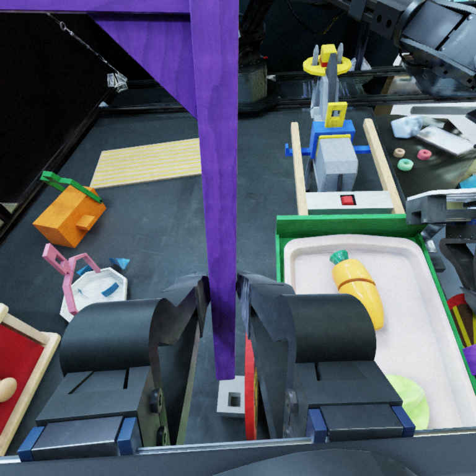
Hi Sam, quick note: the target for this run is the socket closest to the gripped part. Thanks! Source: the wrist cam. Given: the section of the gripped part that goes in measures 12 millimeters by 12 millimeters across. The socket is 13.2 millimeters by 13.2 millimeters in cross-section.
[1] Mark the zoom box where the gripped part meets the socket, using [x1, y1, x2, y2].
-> [170, 346, 300, 476]
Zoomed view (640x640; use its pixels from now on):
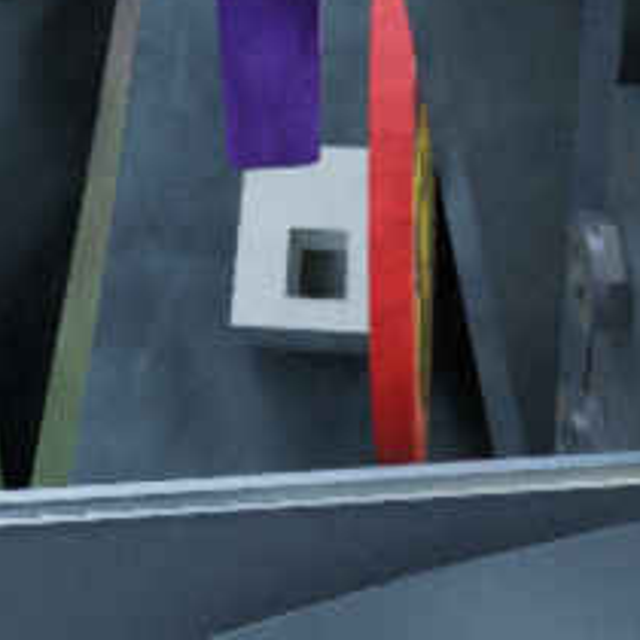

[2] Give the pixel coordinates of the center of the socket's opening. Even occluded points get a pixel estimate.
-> (317, 263)

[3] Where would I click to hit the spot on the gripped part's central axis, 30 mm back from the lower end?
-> (269, 10)

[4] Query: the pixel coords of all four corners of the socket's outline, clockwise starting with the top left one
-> (289, 227), (349, 230), (346, 300), (284, 297)

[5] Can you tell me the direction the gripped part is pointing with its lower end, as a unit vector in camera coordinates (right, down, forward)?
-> [-0.01, 0.80, 0.60]

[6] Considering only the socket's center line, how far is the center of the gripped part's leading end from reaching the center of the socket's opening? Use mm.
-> Can't tell exactly from nearly end-on: roughly 130 to 165 mm. A look from the side would help.

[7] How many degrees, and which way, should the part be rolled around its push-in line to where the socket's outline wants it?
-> 8° clockwise.

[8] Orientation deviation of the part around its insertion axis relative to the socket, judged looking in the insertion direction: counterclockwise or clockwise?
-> counterclockwise

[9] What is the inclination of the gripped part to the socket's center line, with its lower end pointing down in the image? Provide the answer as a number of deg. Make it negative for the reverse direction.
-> 14

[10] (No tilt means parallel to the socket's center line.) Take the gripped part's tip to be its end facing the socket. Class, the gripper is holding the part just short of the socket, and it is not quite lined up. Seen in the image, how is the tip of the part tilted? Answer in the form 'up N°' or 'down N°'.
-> down 14°

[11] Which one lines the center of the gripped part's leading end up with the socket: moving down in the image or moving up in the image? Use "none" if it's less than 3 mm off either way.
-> up

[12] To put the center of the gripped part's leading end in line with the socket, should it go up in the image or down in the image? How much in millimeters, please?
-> up, 5.5 mm

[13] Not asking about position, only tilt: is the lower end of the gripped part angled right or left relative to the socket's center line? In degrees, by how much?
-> left, 5 degrees
